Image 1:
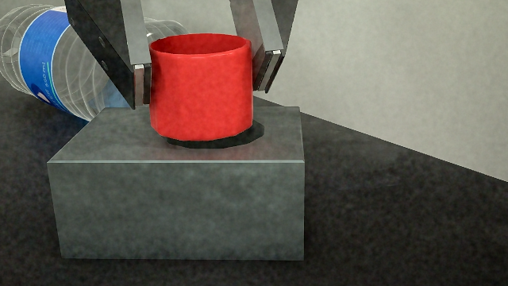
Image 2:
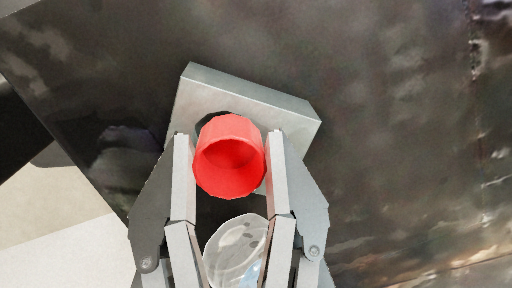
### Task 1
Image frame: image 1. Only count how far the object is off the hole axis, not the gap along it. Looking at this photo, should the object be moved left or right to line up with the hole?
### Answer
It should be moved right.

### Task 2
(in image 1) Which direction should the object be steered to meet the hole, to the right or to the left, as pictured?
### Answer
It should be steered to the right.

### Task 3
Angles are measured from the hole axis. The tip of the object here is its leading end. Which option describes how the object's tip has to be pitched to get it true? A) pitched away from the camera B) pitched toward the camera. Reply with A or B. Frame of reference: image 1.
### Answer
B

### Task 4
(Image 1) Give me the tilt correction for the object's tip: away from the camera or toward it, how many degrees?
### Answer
Toward the camera, 3°

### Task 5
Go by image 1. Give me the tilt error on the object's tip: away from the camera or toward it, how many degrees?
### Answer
Away from the camera, 3°
